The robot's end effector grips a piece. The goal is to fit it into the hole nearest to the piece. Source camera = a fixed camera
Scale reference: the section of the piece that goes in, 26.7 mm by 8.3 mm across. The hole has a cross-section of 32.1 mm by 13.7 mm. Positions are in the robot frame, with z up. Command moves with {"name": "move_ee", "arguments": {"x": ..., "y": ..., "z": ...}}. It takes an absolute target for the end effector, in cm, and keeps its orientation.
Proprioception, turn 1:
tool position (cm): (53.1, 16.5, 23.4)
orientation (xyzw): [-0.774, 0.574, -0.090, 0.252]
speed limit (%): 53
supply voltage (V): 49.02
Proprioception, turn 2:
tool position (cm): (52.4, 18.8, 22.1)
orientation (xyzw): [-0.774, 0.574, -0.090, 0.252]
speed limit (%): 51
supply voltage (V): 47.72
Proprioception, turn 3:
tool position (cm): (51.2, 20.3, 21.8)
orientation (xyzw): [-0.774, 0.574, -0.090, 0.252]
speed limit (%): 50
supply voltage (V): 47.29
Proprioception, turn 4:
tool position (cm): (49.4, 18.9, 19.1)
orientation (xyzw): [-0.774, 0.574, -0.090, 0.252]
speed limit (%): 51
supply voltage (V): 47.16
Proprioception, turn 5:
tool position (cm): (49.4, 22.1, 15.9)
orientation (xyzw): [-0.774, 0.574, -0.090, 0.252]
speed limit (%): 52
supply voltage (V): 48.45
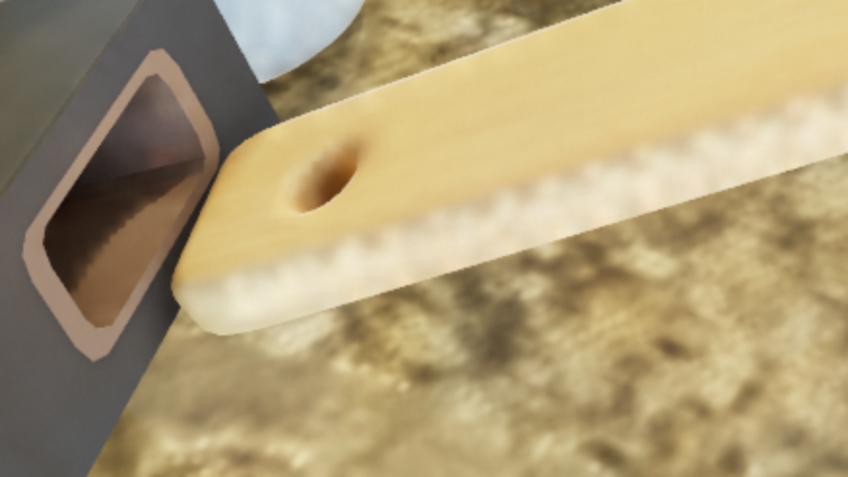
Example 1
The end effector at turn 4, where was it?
(49.4, 18.9, 19.1)
